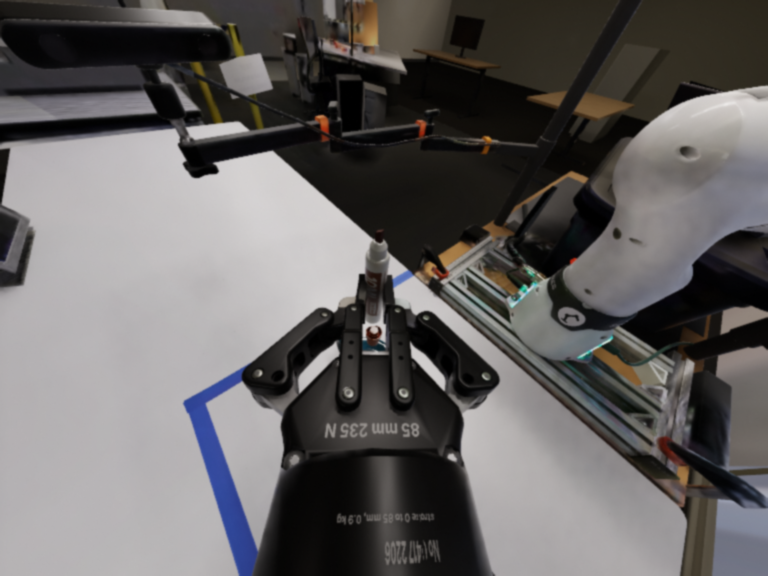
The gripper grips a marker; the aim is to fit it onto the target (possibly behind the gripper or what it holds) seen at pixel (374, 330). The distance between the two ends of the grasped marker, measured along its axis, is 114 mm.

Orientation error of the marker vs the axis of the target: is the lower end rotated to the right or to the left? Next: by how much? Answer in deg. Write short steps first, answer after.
Lower end at (372, 316)
50 mm back along its center line: (375, 288)
If it were straight, that would be at (376, 286)
The difference has a component of 0.8 px to the left
At about 1.17 px/mm, that's 0.8 / 1.17 = 0.7 mm
Its upper end leans asin(0.7 / 50) = 1° that way, so its lower end points to the right
Final answer: 1° right
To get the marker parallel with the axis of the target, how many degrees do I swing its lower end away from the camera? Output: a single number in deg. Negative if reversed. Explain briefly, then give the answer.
If it were straight, the marker would be seen about 31° from end-on
It's seen about 28° from end-on
Its upper end leans 31 - 28 = 3° nearer to the camera, so its lower end points further from the camera
Final answer: -3
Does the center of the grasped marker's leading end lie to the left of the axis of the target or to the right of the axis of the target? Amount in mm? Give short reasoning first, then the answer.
Lower end at (372, 316), target at (374, 330)
Gap along the axis ≈ 26.1 mm
Pushed straight on, it lands at (371, 328)
Its miss has a component of 3.2 px to the left
Scale that way ≈ 0.89 px/mm
Offset = 3.2 / 0.89 = 3.6 mm
Final answer: 3.6 mm left
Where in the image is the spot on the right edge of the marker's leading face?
(381, 317)
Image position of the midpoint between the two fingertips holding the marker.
(375, 283)
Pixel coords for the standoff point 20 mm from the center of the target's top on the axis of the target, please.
(375, 321)
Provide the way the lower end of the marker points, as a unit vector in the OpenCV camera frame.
[-0.08, 0.57, 0.82]
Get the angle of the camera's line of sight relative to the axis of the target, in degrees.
28
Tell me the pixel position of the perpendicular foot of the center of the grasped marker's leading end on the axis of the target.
(375, 318)
